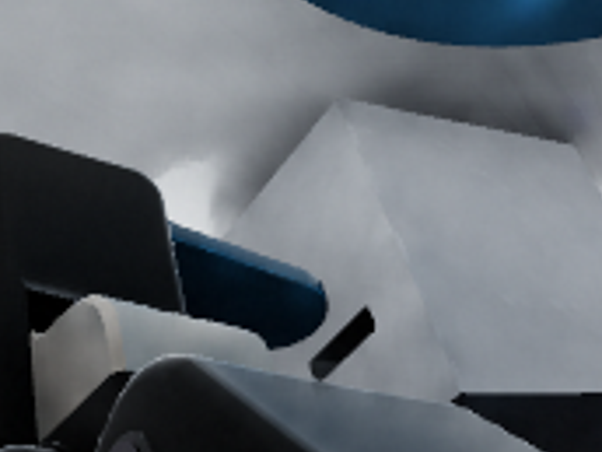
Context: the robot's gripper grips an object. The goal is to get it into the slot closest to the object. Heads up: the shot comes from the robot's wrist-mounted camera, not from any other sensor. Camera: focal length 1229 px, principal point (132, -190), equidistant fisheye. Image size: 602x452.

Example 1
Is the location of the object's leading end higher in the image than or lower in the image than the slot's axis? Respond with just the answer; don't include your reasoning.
Higher
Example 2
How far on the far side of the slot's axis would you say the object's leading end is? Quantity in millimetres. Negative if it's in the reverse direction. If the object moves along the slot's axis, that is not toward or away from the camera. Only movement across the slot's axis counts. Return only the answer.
-6.9
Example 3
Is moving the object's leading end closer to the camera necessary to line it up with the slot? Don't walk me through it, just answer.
No
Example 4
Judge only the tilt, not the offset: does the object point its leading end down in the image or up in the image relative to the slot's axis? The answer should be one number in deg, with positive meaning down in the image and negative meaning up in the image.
11.0
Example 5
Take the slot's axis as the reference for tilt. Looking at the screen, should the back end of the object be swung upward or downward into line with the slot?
downward
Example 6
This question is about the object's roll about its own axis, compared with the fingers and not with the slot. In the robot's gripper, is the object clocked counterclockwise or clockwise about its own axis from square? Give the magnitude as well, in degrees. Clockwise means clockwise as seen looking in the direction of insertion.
Counterclockwise, 1.3 degrees
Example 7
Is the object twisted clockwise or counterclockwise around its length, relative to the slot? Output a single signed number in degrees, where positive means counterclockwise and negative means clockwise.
2.4
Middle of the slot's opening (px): (341, 346)
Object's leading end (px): (315, 323)
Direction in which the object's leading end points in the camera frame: [0.85, 0.45, 0.28]
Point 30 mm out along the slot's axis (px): (138, 328)
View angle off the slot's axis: 51.2 degrees
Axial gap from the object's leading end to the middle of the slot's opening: 9.8 mm
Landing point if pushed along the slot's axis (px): (378, 328)
